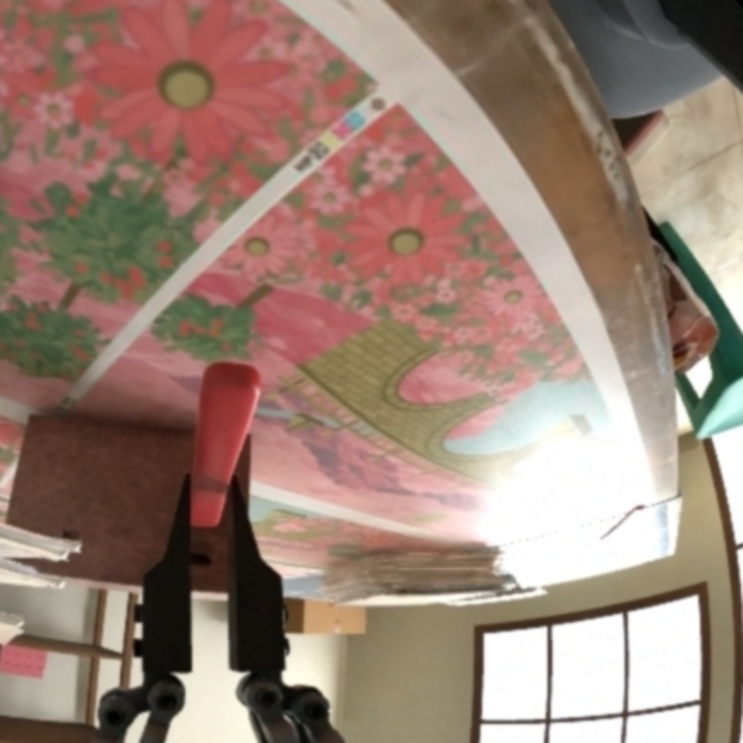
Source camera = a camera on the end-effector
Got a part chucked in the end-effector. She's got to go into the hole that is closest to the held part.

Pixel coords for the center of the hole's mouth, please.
[194, 552]
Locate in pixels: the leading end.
[201, 523]
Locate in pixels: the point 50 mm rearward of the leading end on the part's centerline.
[207, 492]
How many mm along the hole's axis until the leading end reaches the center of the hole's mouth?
Unclear when looking along the axis: about 5 to 27 mm. A look from the side would help.
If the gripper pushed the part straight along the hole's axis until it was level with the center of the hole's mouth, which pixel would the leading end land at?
[200, 528]
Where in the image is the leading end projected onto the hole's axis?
[194, 548]
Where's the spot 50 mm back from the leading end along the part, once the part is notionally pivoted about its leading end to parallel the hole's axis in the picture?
[205, 491]
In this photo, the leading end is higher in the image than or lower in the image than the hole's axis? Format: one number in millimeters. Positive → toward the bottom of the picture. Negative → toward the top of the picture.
-11.6
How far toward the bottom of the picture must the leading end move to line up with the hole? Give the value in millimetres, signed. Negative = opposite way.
11.6
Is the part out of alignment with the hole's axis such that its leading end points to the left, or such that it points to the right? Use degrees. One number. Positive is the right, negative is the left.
-0.8
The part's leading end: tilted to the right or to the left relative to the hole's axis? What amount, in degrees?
left, 0.8°
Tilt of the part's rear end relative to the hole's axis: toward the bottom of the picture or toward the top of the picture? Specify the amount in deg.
down, 0.4°
